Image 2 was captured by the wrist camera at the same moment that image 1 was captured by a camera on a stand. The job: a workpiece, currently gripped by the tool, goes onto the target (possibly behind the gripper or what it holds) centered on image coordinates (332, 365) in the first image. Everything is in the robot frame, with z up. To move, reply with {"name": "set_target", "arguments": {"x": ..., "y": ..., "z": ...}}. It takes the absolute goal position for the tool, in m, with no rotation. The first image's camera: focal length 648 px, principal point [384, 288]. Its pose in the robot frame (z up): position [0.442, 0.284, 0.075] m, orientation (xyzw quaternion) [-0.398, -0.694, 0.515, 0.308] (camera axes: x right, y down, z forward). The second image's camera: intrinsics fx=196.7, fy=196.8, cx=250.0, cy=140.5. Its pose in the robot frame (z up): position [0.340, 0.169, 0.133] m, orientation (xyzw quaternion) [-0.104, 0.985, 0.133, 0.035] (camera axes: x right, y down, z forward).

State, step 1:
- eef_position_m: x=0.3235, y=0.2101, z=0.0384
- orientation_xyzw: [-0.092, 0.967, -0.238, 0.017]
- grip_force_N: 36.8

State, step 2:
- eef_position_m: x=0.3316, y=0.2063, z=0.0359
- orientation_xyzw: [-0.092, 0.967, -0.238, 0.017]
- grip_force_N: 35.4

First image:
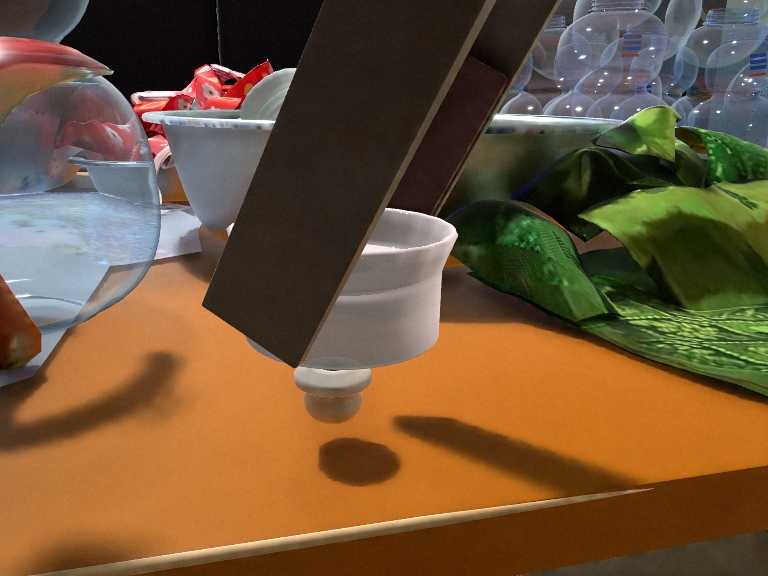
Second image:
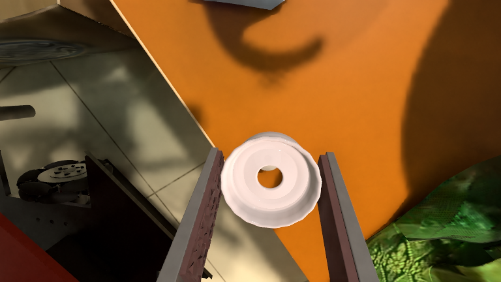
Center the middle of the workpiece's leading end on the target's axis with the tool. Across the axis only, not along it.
{"name": "set_target", "arguments": {"x": 0.3336, "y": 0.2048, "z": 0.0359}}

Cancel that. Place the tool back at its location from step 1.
{"name": "set_target", "arguments": {"x": 0.3235, "y": 0.2101, "z": 0.0384}}
